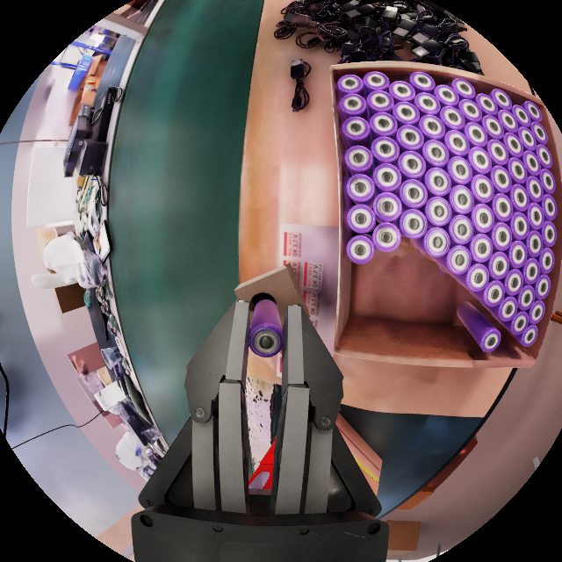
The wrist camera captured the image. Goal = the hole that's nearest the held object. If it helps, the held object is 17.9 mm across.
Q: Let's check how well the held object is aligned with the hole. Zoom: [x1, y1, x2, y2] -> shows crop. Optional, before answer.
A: [210, 270, 310, 370]
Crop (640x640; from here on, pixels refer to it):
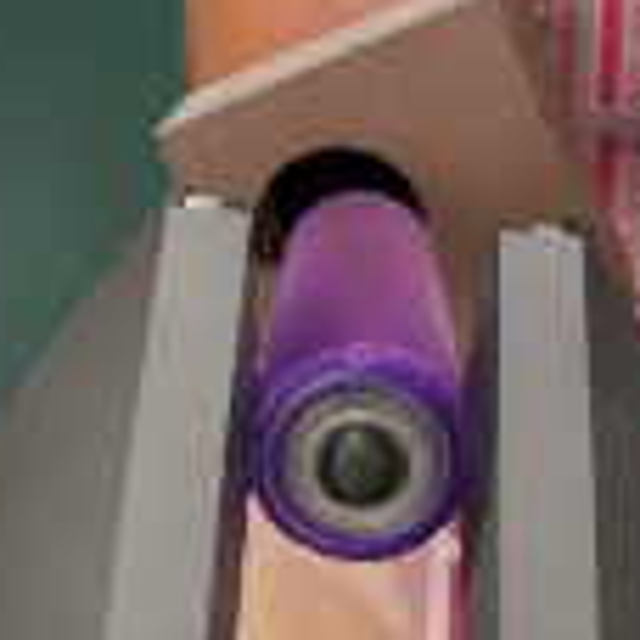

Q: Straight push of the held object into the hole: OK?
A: No. Move the held object 3 mm left and 2 mm up in the image. Then push it straight in.

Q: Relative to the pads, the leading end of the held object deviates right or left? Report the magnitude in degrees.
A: Left, 1°

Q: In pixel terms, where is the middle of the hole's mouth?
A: (339, 232)

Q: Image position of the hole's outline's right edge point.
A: (427, 231)

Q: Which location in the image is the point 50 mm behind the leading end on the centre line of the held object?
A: (359, 401)

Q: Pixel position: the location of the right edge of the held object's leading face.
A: (434, 260)

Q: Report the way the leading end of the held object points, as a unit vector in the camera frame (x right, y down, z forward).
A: [-0.06, -0.11, 0.99]

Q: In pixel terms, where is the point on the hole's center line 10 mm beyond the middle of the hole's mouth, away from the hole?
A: (337, 252)

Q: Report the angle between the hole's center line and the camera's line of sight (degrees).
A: 14°

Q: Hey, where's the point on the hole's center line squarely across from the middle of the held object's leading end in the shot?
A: (338, 243)

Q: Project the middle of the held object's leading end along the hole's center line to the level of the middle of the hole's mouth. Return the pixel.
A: (360, 249)
